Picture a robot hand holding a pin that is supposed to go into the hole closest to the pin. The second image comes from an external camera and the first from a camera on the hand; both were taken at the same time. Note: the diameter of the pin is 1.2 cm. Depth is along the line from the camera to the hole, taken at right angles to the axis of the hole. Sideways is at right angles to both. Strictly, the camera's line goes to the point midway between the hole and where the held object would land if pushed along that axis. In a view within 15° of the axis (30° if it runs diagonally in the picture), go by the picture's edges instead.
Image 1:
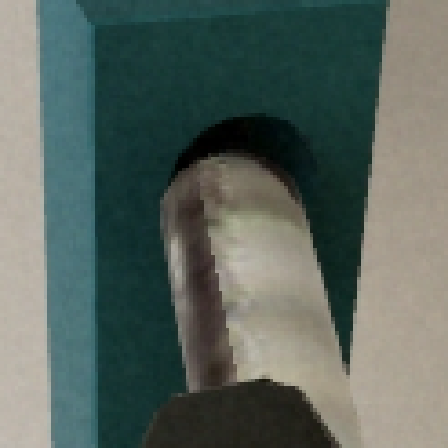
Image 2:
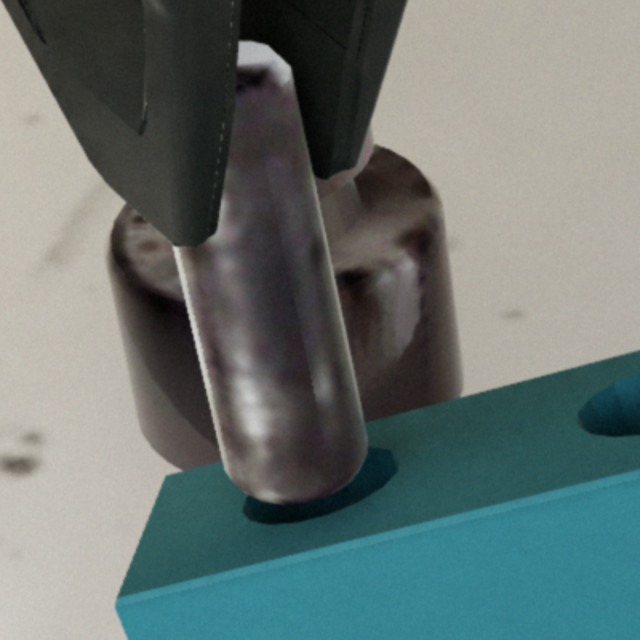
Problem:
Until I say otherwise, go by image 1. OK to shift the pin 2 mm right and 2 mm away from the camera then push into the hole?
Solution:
No. Swing the pin's tail end 13° right and 4° towards the camera, pivoting on its leading end. Then make that move, and slide it straight in.
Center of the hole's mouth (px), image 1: (243, 185)
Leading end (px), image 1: (228, 197)
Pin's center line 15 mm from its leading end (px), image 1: (254, 321)
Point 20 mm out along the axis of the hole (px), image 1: (325, 312)
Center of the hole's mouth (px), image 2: (320, 485)
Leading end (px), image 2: (299, 470)
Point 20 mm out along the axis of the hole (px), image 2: (239, 272)
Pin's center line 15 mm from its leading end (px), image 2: (265, 315)
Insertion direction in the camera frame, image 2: [0.37, 0.92, 0.13]
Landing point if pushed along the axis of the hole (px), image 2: (310, 498)
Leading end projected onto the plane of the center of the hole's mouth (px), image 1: (218, 182)
